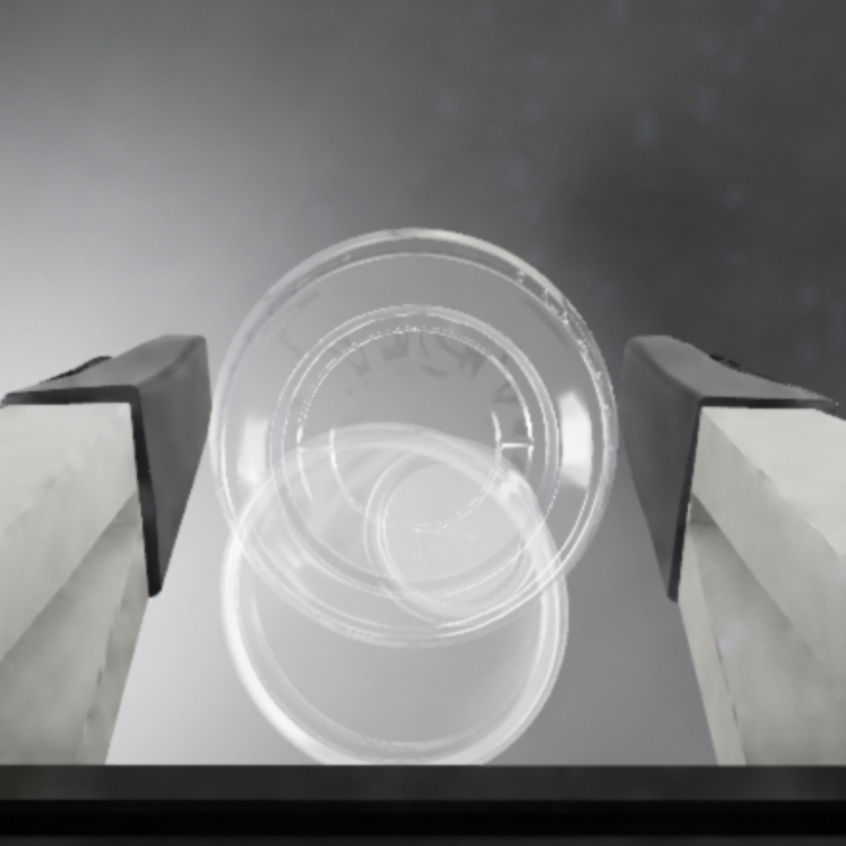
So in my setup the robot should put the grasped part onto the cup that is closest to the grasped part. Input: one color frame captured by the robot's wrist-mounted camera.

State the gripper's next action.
Tilt the grasped part's back end 14 deg left, pivoting on its leading end. Move the grasped part 5 mm left and 22 mm down in the image. Then slide it straight on.
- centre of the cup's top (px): [386, 605]
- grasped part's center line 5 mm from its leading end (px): [414, 444]
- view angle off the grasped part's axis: 10 deg
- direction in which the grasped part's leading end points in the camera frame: [-0.04, 0.02, 1.00]
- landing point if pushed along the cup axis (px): [428, 425]
